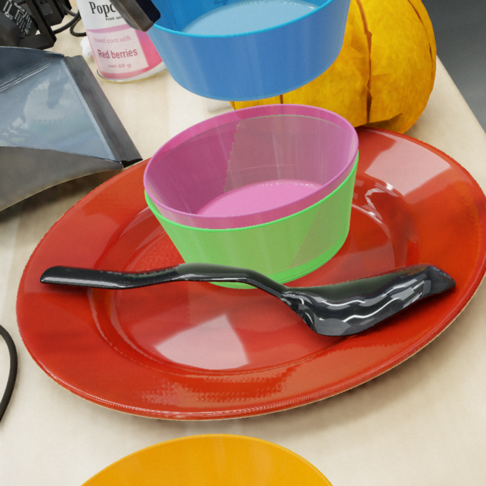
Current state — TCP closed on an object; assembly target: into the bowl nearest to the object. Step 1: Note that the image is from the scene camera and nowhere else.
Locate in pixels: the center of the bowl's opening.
(249, 156)
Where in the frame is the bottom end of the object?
(254, 50)
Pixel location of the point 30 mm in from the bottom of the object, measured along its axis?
(246, 1)
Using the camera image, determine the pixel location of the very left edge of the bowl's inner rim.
(146, 179)
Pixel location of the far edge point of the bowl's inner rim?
(240, 109)
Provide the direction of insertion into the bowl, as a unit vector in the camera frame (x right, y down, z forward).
[0.20, 0.80, 0.56]
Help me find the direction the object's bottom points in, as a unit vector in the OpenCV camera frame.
[0.15, 0.70, 0.69]
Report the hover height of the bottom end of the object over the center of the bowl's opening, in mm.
47 mm
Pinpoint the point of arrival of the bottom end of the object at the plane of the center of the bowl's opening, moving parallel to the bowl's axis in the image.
(270, 126)
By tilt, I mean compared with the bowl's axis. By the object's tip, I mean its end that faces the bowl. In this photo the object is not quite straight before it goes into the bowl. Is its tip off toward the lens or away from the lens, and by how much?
Away from the lens, 10°
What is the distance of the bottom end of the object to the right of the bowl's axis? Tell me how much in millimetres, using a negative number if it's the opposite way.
+15
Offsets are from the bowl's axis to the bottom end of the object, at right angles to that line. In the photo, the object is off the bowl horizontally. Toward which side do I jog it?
The left side
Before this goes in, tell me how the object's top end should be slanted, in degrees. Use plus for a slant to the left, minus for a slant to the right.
+2°
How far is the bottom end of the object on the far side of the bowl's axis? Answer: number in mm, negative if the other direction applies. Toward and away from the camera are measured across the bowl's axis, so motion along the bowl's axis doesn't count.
+29
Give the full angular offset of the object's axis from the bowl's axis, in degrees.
10°
